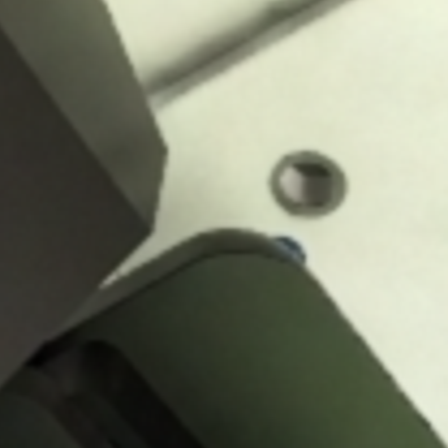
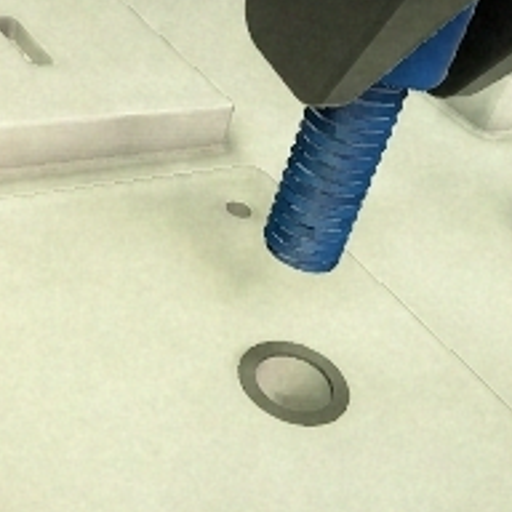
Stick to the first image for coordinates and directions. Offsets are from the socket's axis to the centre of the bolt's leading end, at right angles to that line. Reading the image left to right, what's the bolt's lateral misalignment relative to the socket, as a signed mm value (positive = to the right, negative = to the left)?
-1.9 mm
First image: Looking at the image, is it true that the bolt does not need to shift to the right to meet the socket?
No
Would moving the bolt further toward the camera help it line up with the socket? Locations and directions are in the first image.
Yes
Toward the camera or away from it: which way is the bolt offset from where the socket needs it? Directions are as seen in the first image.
Away
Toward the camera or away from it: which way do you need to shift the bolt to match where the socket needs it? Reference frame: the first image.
Toward
